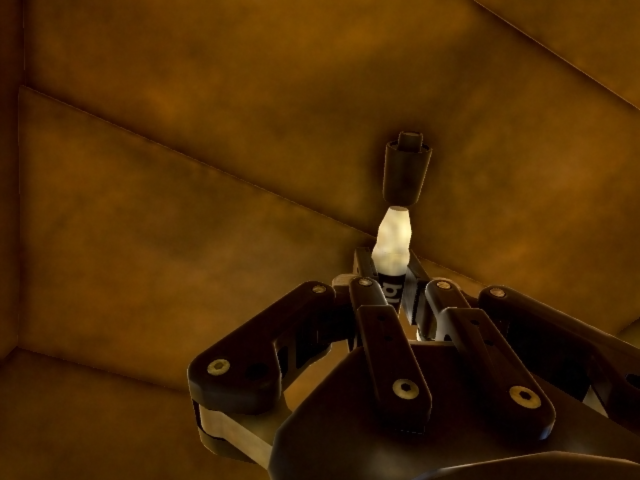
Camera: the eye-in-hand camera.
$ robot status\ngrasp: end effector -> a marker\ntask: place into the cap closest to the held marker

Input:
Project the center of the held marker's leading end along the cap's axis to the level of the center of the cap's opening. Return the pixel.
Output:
[400, 201]

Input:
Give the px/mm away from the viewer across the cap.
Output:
0.9

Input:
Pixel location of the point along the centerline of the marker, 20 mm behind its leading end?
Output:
[391, 250]

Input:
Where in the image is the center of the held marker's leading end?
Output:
[398, 208]

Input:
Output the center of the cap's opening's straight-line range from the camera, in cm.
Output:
15.0 cm

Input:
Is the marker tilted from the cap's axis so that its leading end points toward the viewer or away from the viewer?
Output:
Away

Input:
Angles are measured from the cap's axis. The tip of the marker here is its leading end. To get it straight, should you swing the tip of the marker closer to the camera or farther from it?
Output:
closer

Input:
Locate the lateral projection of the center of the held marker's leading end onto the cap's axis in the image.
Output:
[398, 205]

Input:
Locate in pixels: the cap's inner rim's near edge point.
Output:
[398, 204]

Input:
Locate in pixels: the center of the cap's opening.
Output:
[400, 197]

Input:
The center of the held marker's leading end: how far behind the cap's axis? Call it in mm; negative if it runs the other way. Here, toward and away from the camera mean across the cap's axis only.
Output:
-3.4

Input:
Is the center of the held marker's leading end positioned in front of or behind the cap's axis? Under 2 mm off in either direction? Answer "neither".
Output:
In front

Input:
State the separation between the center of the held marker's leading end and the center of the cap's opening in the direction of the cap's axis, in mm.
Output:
3.6

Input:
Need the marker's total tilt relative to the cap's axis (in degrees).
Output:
11
